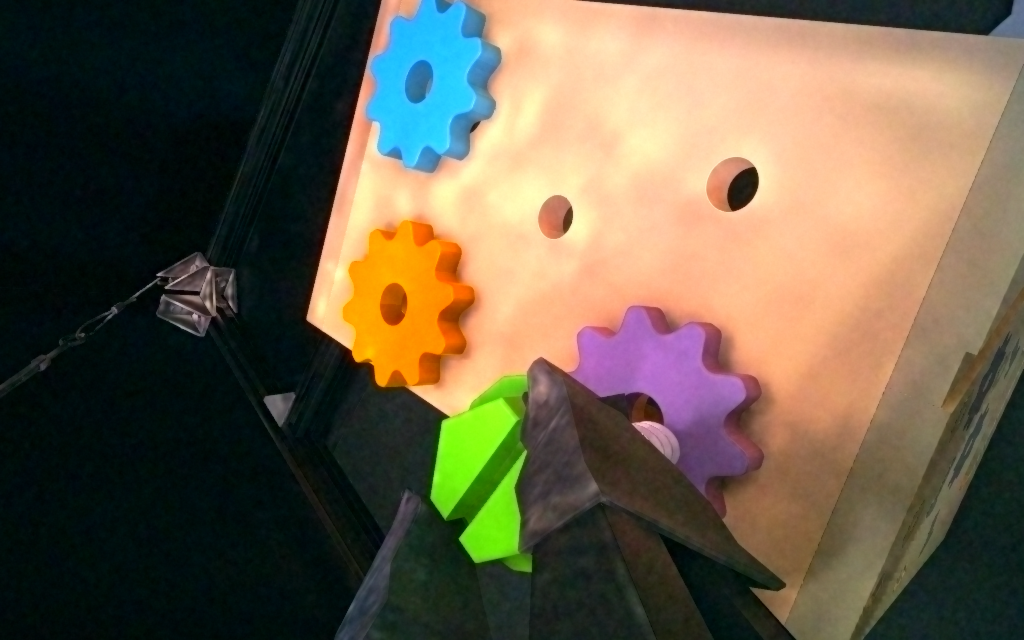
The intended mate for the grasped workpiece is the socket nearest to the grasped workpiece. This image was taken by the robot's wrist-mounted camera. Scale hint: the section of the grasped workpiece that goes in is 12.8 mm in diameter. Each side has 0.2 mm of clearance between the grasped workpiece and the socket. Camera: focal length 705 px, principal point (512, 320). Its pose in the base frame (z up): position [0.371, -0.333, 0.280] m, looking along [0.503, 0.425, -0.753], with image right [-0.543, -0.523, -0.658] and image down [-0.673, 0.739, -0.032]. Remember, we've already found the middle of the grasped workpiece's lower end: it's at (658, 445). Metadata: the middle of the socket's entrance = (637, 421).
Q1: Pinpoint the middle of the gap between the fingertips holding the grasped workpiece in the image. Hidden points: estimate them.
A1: (487, 433)
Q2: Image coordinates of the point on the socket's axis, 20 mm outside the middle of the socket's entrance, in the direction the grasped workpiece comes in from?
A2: (588, 428)
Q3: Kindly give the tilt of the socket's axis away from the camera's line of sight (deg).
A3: 32 deg
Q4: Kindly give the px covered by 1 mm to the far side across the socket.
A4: 3.7
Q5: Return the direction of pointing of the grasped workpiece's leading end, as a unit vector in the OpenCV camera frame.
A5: [0.62, 0.04, 0.79]
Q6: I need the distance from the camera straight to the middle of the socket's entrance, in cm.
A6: 16.8 cm
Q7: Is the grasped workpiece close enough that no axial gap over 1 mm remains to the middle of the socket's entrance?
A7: Yes
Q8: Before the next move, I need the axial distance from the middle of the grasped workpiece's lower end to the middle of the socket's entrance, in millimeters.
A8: 1 mm
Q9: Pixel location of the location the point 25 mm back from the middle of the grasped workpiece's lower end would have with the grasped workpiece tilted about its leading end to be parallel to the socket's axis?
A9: (595, 458)
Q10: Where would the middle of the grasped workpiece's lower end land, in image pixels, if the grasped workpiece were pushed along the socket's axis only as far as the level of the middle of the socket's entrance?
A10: (660, 445)
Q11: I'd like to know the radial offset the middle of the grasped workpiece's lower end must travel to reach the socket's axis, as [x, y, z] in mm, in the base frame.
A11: [7.8, 0.4, 0.0]
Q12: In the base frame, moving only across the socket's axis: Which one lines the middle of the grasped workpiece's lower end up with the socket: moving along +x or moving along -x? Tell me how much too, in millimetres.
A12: +x, 8 mm
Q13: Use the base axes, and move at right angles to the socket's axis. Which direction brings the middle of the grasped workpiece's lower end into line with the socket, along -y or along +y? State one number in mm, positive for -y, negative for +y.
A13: 0
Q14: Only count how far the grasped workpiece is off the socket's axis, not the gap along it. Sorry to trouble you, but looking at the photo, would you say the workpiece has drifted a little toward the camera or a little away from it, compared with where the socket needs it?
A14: toward
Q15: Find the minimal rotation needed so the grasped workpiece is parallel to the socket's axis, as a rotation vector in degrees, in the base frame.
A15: [-2, 2, 0]
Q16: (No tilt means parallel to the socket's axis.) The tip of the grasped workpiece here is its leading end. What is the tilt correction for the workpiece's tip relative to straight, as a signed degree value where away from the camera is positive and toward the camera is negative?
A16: -3°
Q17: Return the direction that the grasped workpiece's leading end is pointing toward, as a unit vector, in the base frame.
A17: [0.03, 0.04, -1.00]
